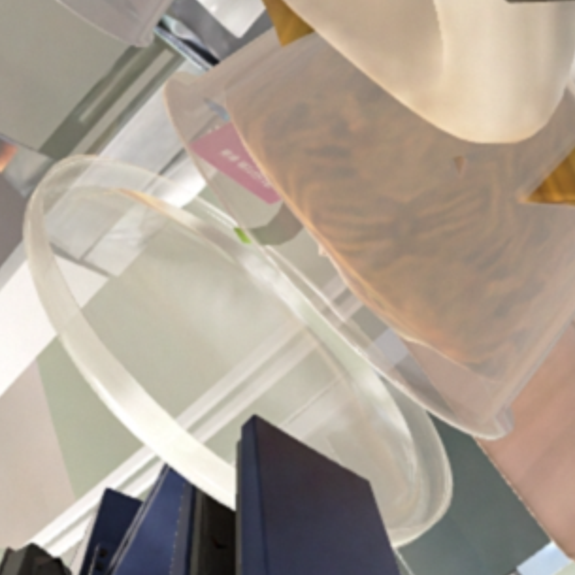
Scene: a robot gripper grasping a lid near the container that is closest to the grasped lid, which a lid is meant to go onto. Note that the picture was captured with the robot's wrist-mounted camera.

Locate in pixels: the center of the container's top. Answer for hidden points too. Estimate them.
(344, 250)
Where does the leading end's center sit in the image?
(264, 322)
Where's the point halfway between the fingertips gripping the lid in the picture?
(277, 489)
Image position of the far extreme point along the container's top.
(365, 230)
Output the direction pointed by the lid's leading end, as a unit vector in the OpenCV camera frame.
[0.65, -0.76, -0.09]
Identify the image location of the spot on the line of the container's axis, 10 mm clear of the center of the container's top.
(317, 275)
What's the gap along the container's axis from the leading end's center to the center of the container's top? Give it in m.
0.0256 m
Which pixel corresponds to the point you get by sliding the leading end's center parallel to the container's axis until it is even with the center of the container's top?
(337, 254)
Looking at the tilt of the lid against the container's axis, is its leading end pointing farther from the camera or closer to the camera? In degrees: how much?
0 degrees
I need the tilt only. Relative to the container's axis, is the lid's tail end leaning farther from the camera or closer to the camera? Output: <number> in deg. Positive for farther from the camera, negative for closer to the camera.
0
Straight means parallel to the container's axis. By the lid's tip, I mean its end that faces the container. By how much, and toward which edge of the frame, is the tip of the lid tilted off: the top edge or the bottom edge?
5° toward the top edge
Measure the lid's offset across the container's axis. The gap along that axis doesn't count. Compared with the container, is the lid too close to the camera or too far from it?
Too close
